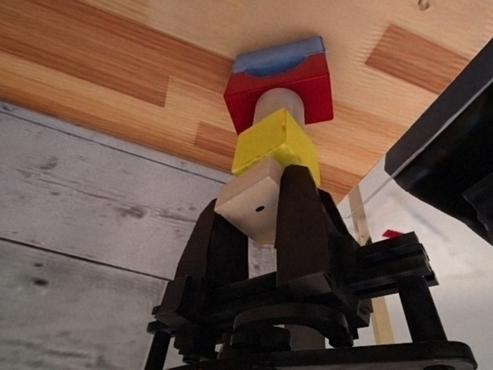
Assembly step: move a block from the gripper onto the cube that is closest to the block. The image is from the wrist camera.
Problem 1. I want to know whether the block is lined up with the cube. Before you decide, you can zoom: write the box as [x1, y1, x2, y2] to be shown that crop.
[160, 100, 330, 270]
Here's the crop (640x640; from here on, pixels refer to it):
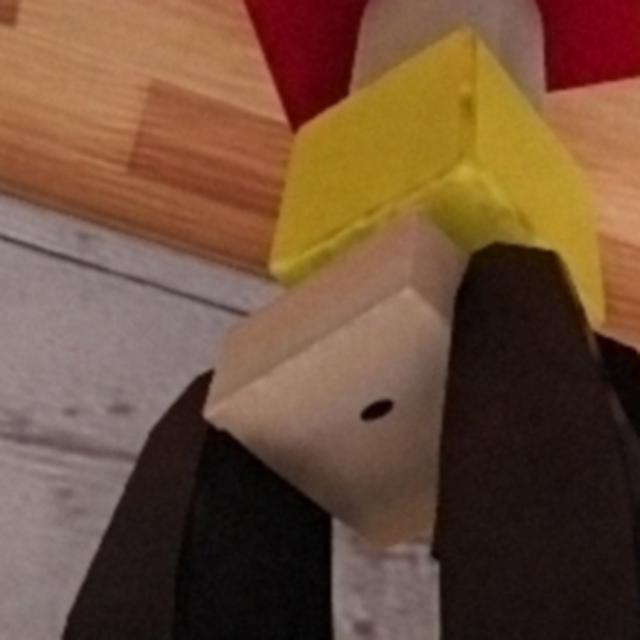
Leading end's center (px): x=402, y=347
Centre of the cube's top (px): x=435, y=303
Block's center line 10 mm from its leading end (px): x=394, y=410
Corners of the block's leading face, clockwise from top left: x=224, y=328, x=417, y=201, x=584, y=367, x=390, y=464
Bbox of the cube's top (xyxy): [263, 164, 606, 414]
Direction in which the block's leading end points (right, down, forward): [0.13, -0.67, 0.73]
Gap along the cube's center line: 4 mm
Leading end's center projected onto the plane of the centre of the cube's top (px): x=404, y=321

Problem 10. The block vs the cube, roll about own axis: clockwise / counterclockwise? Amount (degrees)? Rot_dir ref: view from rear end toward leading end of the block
Counterclockwise, 5°

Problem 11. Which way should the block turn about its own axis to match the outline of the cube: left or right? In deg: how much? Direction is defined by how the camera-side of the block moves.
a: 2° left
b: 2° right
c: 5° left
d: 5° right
d

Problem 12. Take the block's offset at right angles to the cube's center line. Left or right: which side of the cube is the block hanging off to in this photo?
left

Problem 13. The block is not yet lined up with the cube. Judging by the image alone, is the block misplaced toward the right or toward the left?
Toward the left

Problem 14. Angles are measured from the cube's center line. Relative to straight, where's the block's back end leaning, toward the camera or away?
It's leaning toward the camera.

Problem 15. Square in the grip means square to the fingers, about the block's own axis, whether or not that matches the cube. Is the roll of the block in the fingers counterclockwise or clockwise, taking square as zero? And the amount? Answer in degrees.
Counterclockwise, 6°

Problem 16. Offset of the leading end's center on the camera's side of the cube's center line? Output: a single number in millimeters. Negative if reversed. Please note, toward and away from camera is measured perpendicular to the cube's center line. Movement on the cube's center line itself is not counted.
-3

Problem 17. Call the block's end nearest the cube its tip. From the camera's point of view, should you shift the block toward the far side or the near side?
The near side

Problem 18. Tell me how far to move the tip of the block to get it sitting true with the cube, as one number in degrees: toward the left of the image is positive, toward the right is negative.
2°
